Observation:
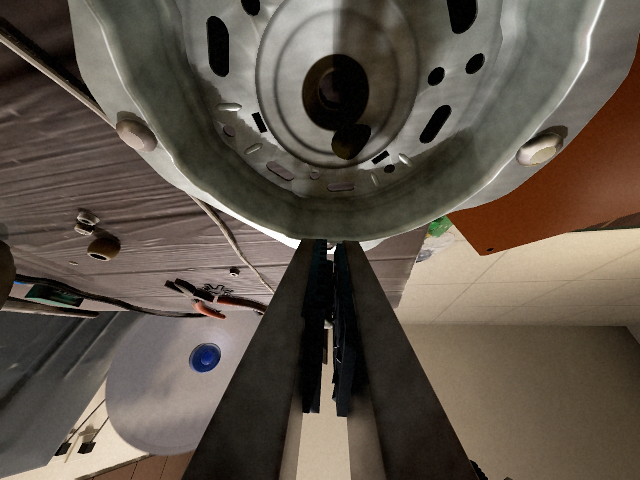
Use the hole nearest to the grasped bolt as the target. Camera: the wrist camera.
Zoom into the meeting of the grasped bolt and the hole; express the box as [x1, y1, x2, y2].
[260, 200, 380, 320]
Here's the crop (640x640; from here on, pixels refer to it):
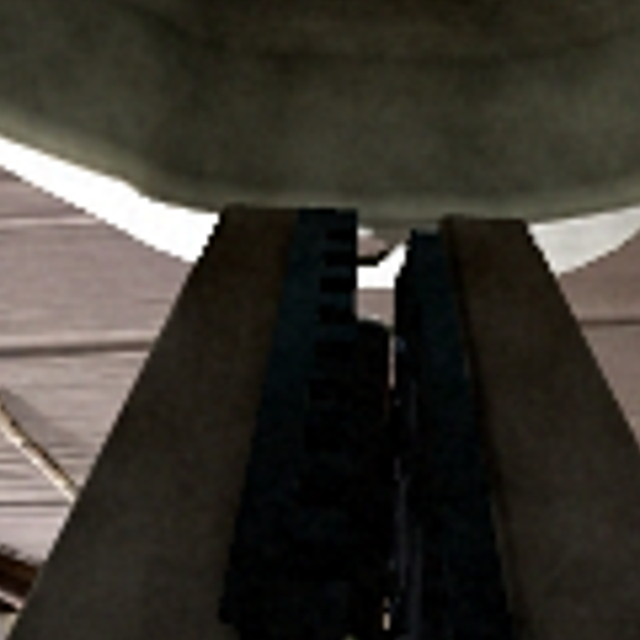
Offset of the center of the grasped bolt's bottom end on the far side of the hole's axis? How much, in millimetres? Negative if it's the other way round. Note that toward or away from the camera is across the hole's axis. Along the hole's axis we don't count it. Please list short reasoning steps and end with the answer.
Leading end at (365,322), hole at (361,251)
Gap along the axis ≈ 4.7 mm
Pushed straight in, it lands at (367,271)
Its miss has a component of 19.4 px further from the camera
Scale that way ≈ 6.58 px/mm
Offset = 19.4 / 6.58 = 2.9 mm
Answer: 2.9
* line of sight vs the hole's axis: 58°
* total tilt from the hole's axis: 2°
